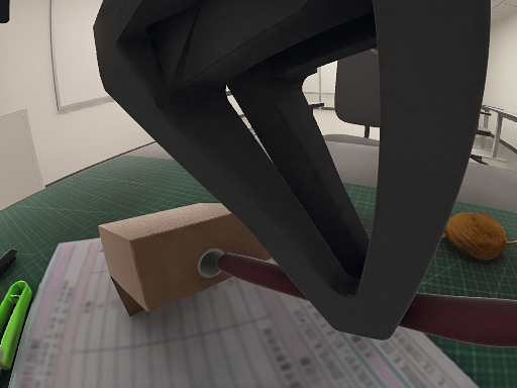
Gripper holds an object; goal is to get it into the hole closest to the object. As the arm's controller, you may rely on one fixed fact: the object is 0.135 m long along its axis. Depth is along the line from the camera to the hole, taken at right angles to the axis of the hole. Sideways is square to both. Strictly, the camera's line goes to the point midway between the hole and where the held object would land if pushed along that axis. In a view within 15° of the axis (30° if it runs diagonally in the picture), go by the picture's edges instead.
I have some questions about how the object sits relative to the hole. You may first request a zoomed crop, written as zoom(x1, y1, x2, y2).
zoom(160, 200, 270, 310)
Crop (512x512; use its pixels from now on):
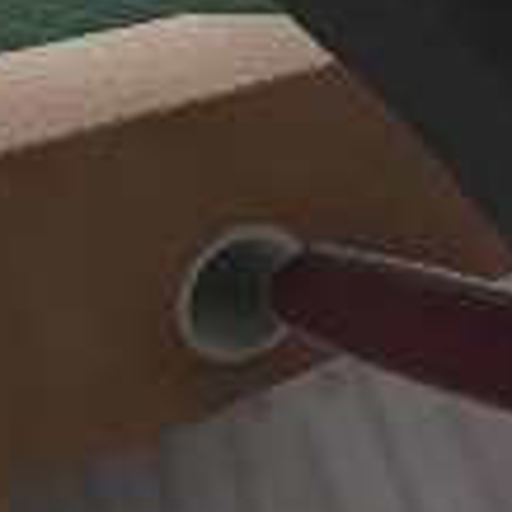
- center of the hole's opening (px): [246, 293]
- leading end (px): [287, 281]
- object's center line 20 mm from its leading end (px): [477, 341]
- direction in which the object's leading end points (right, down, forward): [-0.71, -0.02, 0.70]
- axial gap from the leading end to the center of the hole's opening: 0.0023 m
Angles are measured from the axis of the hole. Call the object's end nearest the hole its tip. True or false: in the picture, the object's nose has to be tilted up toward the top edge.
False
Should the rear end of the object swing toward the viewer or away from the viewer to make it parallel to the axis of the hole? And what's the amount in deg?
toward, 1°
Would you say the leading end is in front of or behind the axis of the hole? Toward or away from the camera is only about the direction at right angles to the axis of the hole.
behind
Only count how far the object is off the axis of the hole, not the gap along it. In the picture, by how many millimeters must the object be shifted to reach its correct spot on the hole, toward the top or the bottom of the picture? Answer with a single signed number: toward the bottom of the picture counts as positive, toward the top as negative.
+1.8 mm
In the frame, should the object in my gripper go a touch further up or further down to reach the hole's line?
down
